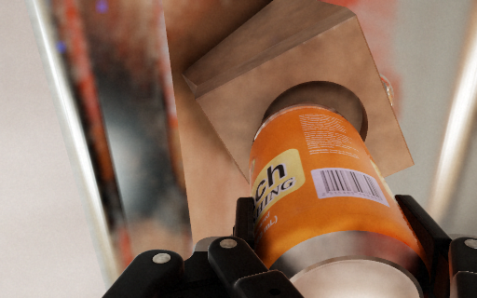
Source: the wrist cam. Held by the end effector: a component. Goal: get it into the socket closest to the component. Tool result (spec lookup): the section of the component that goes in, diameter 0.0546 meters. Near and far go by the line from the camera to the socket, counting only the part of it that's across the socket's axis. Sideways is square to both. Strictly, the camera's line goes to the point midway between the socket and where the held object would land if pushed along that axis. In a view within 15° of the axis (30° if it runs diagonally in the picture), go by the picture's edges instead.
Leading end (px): [303, 149]

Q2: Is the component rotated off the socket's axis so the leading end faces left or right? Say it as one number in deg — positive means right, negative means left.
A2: 1.1
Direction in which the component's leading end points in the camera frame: [0.01, -0.47, 0.88]

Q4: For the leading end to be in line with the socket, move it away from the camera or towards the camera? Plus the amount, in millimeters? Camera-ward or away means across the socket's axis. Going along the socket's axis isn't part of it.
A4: Towards, 4.5 mm

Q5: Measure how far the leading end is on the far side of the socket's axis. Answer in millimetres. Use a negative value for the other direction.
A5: 4.5
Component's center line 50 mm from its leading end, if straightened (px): [321, 208]
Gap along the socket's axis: 5.3 mm
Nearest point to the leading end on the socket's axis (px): [315, 136]
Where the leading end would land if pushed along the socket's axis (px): [301, 144]
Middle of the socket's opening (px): [313, 132]
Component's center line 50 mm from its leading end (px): [318, 207]
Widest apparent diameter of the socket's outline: 110 px
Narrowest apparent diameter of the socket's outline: 94 px
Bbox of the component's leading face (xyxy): [251, 101, 355, 192]

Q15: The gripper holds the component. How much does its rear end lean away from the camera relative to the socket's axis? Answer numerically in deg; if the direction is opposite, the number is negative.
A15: -1.3
